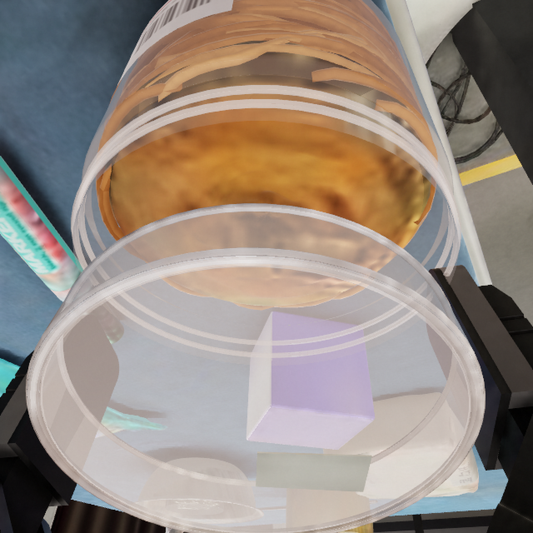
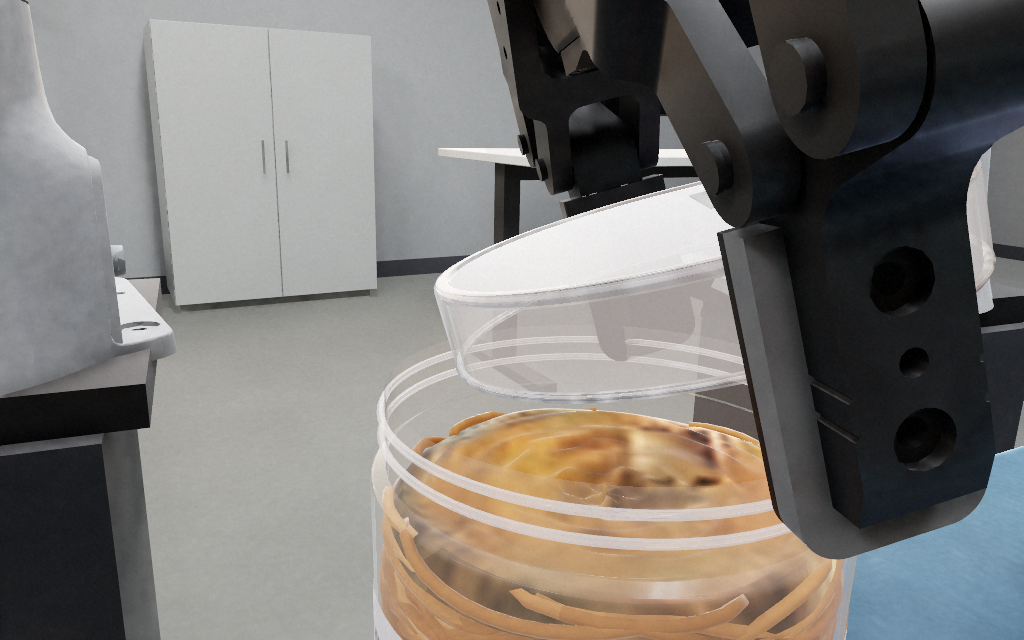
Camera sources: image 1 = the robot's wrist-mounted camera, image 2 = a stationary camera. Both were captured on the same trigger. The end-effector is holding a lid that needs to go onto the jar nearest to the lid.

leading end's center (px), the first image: (257, 378)
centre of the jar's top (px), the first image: (265, 272)
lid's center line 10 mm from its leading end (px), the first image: (256, 418)
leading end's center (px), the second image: (699, 299)
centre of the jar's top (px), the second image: (611, 398)
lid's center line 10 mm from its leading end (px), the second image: (686, 241)
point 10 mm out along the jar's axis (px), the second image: (614, 342)
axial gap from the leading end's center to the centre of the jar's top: 18 mm
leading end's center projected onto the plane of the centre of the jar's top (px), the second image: (690, 403)
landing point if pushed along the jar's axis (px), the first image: (260, 306)

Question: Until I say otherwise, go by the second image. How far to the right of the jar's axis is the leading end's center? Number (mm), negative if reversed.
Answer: 13

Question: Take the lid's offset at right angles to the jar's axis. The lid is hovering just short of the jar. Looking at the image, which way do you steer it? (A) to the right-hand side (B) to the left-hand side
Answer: B

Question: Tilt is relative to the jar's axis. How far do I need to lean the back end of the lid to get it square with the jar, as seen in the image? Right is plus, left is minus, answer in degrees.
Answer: 16°

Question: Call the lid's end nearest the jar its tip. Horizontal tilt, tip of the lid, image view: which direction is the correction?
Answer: Left

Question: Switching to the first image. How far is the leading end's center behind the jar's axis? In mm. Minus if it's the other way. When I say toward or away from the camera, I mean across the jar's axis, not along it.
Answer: 13
